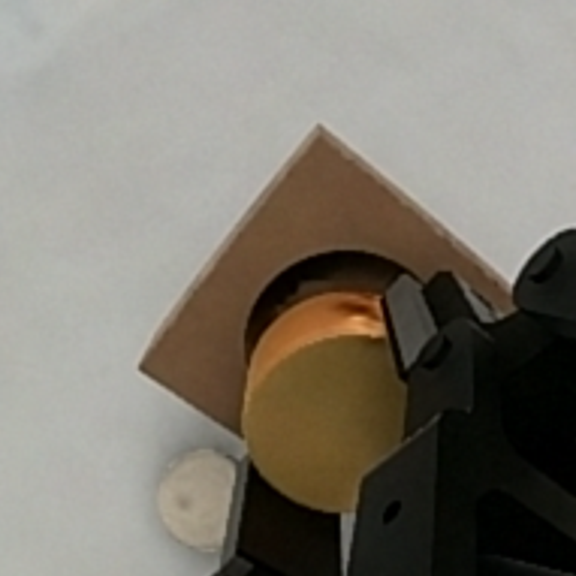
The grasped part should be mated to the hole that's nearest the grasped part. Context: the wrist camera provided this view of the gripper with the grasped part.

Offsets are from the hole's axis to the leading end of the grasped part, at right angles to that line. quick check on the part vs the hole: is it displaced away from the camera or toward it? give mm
away from the camera, 7.3 mm
